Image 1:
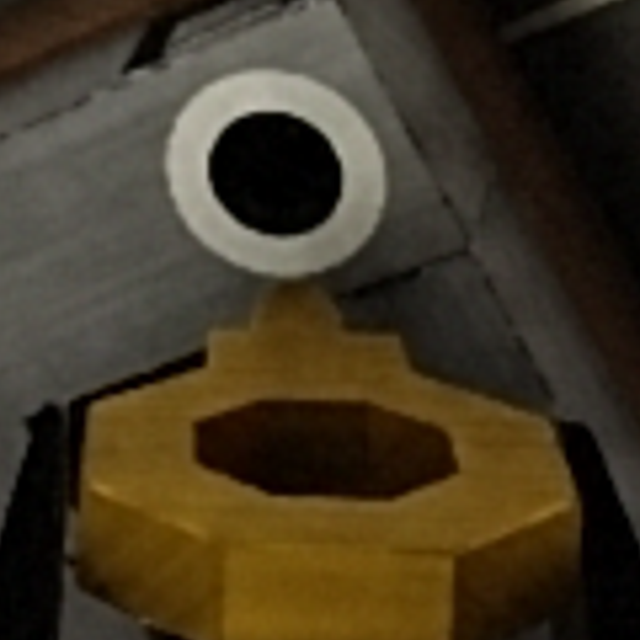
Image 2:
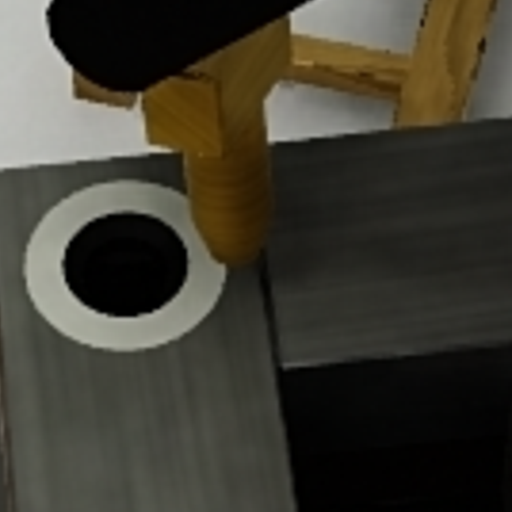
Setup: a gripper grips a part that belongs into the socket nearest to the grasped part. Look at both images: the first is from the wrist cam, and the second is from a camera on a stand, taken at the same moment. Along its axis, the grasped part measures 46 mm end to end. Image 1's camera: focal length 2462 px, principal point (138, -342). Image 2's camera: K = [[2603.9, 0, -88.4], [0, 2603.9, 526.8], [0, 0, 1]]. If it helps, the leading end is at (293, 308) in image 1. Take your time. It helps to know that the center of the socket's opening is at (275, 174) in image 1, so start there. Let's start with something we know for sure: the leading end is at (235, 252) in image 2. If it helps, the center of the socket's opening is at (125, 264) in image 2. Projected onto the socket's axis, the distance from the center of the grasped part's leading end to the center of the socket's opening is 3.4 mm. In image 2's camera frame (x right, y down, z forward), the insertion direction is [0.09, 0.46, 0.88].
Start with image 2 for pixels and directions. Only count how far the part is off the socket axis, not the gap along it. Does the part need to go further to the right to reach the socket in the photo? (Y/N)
N
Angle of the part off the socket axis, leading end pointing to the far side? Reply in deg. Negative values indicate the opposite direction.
-16
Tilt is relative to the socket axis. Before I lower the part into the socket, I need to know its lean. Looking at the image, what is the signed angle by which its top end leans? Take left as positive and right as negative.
5°
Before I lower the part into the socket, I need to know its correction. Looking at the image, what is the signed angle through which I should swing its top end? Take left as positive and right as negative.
-5°
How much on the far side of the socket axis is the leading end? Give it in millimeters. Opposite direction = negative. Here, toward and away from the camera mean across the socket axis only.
-1
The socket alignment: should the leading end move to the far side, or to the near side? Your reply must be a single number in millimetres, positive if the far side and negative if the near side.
1
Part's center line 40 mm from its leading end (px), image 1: (331, 559)
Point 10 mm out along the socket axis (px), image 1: (245, 242)
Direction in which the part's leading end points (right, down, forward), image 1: [0.01, -0.06, 1.00]
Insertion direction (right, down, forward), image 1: [0.24, -0.24, 0.94]
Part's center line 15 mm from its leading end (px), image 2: (219, 85)
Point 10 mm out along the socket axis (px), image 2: (122, 186)
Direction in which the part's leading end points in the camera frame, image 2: [0.16, 0.69, 0.70]
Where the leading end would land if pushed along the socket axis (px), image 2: (235, 277)
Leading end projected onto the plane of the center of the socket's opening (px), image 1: (302, 284)
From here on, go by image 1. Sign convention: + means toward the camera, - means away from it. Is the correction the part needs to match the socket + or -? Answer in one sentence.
The correction is +.
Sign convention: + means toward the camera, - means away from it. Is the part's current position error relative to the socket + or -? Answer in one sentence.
The error is -.
